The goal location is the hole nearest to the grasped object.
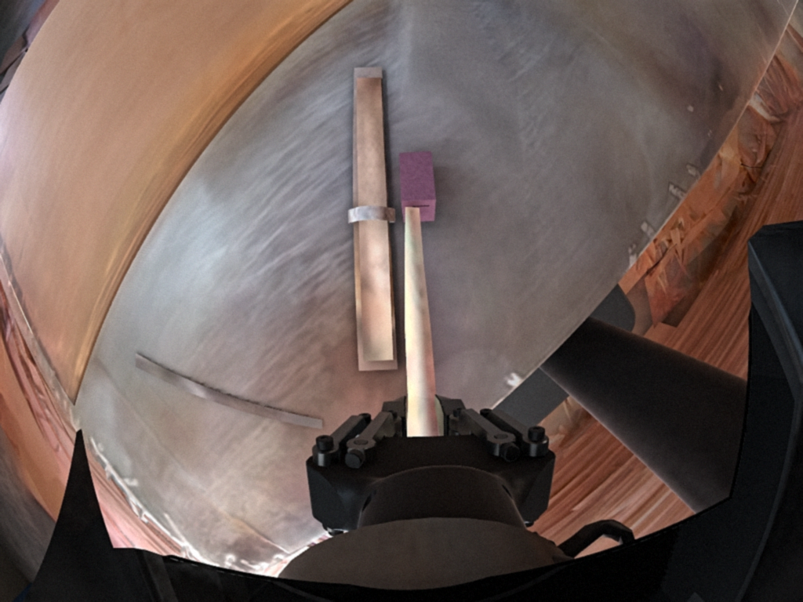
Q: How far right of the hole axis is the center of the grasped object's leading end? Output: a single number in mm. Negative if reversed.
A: -7
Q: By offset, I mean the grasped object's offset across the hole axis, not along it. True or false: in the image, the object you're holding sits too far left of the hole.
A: True
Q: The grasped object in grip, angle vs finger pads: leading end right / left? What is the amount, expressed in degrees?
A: 0 deg
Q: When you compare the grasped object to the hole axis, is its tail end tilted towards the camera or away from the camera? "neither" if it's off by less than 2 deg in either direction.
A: towards
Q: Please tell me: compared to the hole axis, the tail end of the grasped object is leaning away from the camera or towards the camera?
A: towards
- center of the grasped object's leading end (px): (412, 207)
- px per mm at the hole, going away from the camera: 0.6
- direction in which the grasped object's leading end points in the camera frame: [-0.02, -0.92, 0.39]
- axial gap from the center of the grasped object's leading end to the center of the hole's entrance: 1 mm
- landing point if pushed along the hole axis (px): (412, 206)
